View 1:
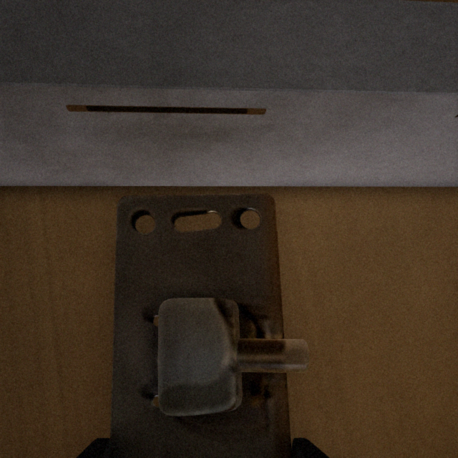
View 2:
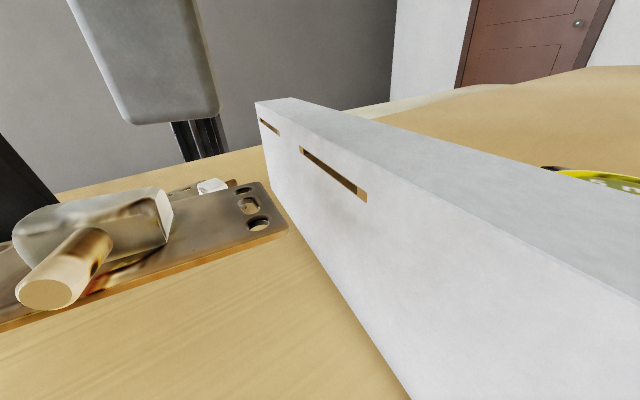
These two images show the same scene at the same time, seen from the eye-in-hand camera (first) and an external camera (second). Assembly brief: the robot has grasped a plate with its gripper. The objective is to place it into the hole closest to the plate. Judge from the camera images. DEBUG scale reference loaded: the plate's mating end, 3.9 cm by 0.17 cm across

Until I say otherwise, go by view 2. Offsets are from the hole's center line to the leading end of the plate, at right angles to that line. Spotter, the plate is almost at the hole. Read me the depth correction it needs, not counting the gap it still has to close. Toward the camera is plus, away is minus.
-4.1 mm
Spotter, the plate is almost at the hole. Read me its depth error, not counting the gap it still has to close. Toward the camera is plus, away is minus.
+4.1 mm
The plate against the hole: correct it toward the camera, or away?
away
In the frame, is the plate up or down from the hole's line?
It's down from the line in the frame.
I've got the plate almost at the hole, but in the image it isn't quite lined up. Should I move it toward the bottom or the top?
top
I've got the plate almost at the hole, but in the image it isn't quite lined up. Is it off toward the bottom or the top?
bottom
